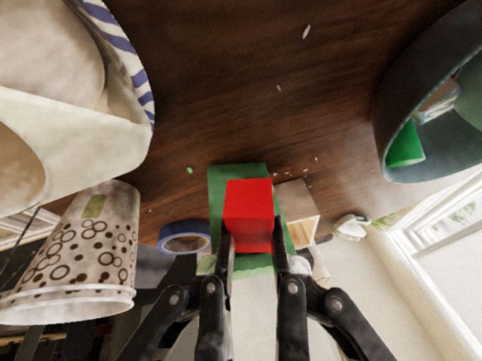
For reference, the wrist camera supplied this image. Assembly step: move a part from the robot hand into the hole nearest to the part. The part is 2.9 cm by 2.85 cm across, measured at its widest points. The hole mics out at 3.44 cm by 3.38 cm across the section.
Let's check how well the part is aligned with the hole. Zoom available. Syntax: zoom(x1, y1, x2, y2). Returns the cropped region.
zoom(190, 180, 310, 300)
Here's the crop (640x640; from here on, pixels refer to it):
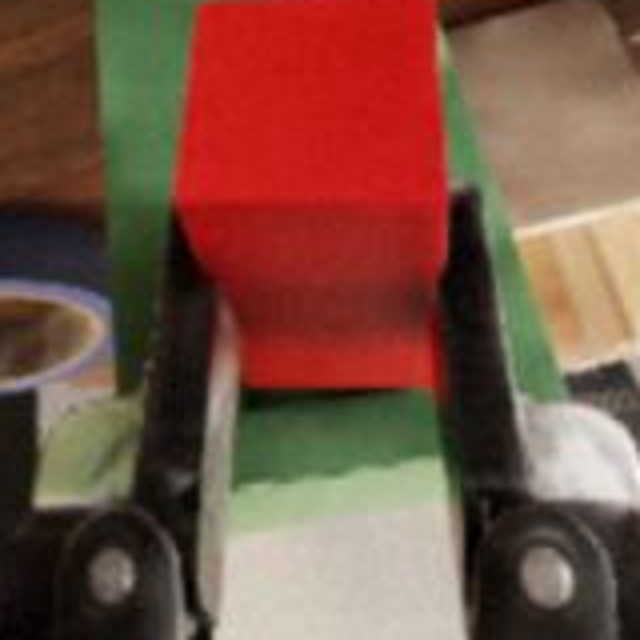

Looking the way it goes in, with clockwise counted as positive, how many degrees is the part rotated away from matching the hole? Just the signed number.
+11.7

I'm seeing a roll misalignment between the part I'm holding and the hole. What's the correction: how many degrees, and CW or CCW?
11.7° CCW

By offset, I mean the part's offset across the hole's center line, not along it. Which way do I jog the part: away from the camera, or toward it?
away

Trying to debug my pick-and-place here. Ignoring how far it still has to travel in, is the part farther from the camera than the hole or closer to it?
Closer

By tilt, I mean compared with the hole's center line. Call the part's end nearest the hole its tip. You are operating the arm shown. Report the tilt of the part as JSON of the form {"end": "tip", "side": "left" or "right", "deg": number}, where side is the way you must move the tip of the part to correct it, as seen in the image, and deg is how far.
{"end": "tip", "side": "left", "deg": 10.0}

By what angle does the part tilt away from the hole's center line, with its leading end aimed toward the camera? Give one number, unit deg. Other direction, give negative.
-4.1

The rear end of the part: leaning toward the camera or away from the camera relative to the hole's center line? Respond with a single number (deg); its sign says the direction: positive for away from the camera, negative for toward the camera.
-4.1

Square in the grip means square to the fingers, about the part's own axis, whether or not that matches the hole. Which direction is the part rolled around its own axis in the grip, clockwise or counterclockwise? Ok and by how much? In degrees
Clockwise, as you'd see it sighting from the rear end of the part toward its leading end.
0.8° clockwise
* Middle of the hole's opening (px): (329, 296)
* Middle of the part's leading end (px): (341, 298)
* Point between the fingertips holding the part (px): (328, 216)
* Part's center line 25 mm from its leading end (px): (331, 226)
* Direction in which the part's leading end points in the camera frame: [0.11, 0.64, 0.76]
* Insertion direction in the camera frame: [-0.08, 0.65, 0.76]
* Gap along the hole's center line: 0.009 m
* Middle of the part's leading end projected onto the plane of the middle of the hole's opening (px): (333, 321)
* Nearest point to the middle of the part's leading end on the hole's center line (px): (336, 272)
